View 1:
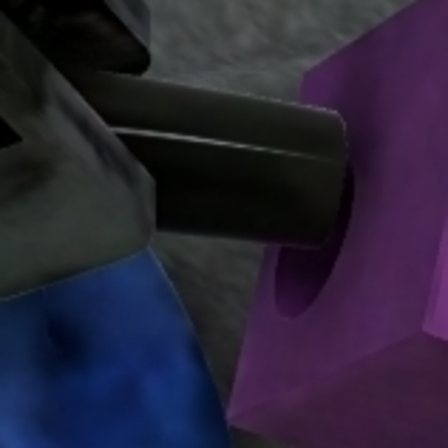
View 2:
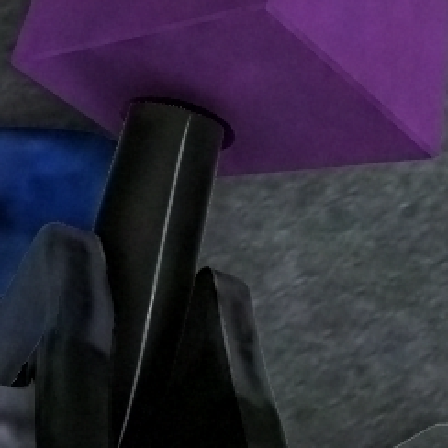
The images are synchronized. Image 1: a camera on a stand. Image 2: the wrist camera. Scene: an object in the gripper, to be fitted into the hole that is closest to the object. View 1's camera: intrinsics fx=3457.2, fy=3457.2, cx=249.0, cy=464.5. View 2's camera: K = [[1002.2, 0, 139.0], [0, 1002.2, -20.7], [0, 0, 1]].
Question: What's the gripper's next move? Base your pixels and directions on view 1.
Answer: Tilt the object's tail end 11.5° toward the top of the picture and 5.2° to the near side, pivoting on its leading end. Move the object 0.60 cm toward the bottom of the picture and 0.25 cm to the far side. Then push it straight in.
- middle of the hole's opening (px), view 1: [313, 237]
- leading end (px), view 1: [328, 180]
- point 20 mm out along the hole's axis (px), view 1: [138, 174]
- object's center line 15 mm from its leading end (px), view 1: [186, 160]
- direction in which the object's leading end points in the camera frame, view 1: [0.97, 0.12, 0.23]
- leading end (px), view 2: [177, 116]
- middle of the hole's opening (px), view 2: [176, 125]
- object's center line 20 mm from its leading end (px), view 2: [142, 254]
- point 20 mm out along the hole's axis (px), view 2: [144, 251]
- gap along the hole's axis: 0.15 cm
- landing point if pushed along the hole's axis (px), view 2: [179, 107]
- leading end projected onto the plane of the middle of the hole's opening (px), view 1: [341, 185]
